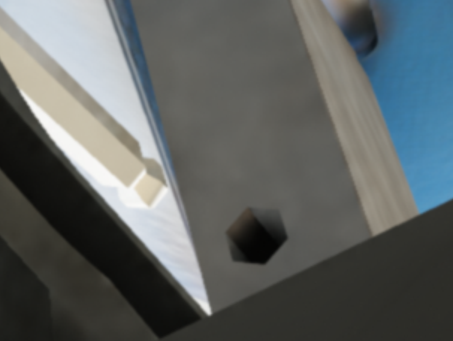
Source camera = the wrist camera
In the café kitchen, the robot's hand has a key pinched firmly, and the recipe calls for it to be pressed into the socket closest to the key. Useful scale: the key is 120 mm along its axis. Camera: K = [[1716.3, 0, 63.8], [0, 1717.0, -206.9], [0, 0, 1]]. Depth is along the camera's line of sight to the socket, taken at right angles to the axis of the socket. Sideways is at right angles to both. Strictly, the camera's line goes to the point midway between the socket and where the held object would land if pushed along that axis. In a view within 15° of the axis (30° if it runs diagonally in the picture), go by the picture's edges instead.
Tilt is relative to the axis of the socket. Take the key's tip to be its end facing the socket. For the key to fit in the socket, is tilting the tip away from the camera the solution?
No

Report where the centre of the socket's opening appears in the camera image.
[256, 235]

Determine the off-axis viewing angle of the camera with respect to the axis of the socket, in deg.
33 degrees

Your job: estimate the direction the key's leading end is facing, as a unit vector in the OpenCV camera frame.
[0.44, 0.54, 0.72]

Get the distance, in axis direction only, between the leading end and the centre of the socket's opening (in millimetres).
14.4 mm

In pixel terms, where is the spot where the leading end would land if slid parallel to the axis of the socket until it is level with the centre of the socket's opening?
[204, 250]
